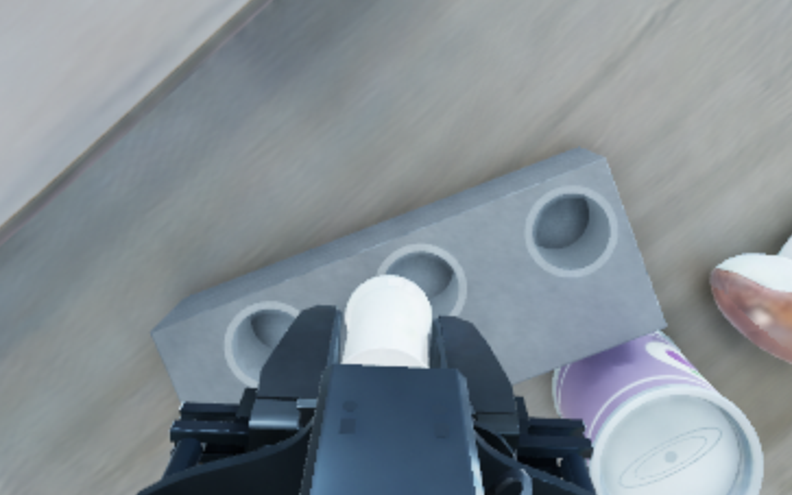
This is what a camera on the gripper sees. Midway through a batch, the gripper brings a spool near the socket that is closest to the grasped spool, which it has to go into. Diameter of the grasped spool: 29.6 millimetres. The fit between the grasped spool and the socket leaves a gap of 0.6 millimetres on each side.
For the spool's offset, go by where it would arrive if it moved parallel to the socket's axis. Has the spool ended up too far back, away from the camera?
No

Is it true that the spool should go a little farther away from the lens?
Yes

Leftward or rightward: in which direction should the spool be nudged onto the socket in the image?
Rightward

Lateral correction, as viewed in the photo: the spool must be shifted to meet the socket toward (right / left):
Right

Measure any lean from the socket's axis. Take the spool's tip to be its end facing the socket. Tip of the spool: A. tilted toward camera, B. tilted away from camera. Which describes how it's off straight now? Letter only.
A
